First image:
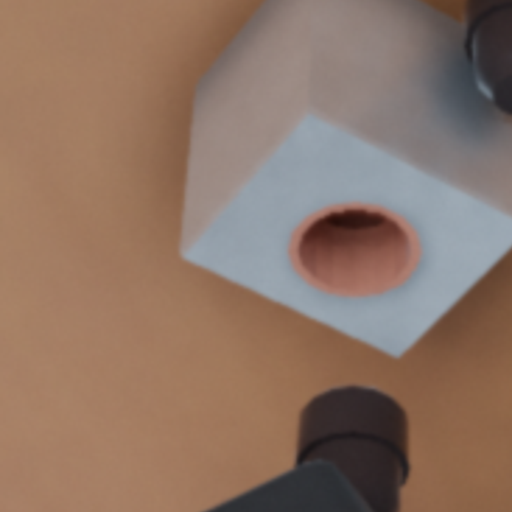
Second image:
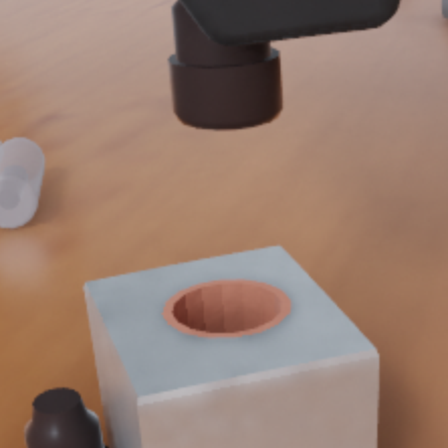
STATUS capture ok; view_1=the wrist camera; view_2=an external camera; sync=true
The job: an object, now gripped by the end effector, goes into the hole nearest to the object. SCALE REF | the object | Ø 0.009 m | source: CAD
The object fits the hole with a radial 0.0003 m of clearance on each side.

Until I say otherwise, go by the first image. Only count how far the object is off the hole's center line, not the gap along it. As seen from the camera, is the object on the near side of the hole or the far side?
far
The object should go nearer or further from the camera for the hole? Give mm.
Nearer, 3 mm.
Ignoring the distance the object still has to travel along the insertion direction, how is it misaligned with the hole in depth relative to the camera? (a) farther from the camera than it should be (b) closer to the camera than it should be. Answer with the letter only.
a
